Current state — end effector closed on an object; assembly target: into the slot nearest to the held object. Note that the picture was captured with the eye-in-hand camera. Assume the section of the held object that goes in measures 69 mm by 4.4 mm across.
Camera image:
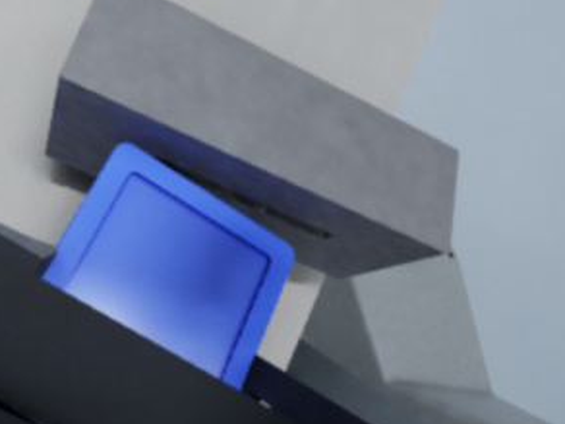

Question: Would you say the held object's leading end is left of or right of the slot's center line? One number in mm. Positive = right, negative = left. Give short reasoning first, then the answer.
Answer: Leading end at (211, 197), slot at (244, 200)
Gap along the axis ≈ 7.4 mm
Pushed straight in, it lands at (216, 177)
Its miss has a component of 32.6 px left
Scale that way ≈ 2.99 px/mm
Offset = 32.6 / 2.99 = 10.9 mm
Final answer: -10.9
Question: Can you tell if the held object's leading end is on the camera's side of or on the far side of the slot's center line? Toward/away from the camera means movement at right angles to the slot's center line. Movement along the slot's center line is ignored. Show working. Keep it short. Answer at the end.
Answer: Leading end at (211, 197), slot at (244, 200)
Gap along the axis ≈ 7.4 mm
Pushed straight in, it lands at (216, 177)
Its miss has a component of 15.1 px towards the camera
Scale that way ≈ 1.43 px/mm
Offset = 15.1 / 1.43 = 10.6 mm
Final answer: Camera's side
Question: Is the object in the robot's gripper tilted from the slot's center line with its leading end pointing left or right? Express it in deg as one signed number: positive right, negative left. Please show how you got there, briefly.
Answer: Leading end at (211, 197)
30 mm back along its center line: (171, 277)
If it were straight, that would be at (186, 283)
The difference has a component of 15.8 px left
At about 3.3 px/mm, that's 15.8 / 3.3 = 4.8 mm
Its tail end leans asin(4.8 / 30) = 9° that way, so its leading end points right
Final answer: 9
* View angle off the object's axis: 63°
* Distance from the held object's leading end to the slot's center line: 15.2 mm
